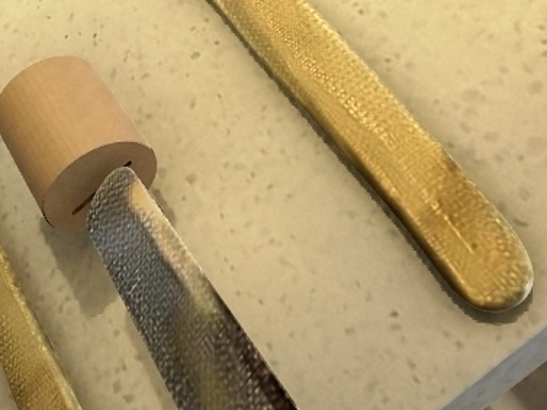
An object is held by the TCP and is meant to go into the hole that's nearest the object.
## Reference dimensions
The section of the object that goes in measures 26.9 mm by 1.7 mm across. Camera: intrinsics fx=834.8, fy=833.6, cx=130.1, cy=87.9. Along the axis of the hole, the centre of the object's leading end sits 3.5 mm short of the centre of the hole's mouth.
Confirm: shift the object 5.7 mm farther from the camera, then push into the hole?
No. Swing the object's back end 19° farther from the camera, pivoting on its leading end. Roll it 13° clockwise, as seen from its back end. Then make that move, and slide it straight in.
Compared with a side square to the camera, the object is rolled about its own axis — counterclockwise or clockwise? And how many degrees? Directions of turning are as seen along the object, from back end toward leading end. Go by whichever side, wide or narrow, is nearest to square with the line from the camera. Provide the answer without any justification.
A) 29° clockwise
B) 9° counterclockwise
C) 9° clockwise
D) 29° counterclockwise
D
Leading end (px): (100, 187)
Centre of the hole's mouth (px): (101, 188)
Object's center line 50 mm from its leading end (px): (155, 274)
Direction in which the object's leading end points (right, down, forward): [-0.34, -0.39, 0.85]
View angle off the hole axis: 55°
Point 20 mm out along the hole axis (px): (128, 230)
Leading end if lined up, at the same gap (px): (106, 195)
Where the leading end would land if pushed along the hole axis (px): (96, 180)
